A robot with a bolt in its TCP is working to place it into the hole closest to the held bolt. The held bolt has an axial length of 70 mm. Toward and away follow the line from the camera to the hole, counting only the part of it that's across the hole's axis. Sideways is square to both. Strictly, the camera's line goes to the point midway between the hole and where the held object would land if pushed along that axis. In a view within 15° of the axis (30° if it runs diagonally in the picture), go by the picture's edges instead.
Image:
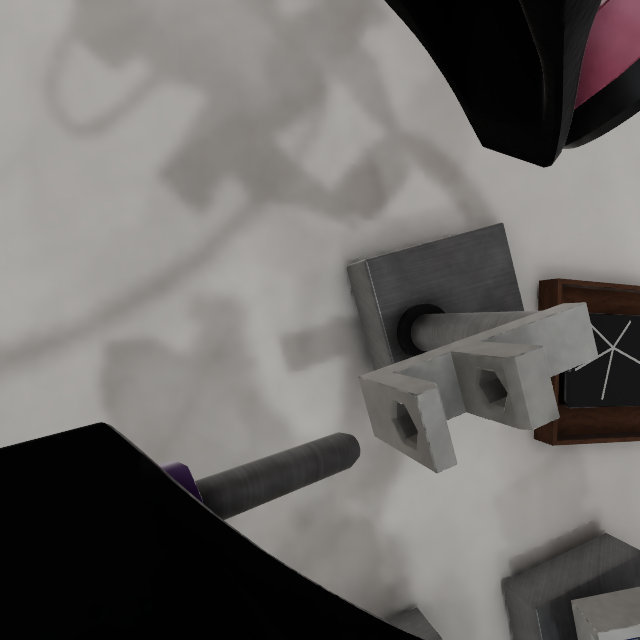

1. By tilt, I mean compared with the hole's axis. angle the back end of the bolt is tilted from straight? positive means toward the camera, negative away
+22°
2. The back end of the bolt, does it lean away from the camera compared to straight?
No
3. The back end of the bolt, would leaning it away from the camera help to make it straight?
Yes
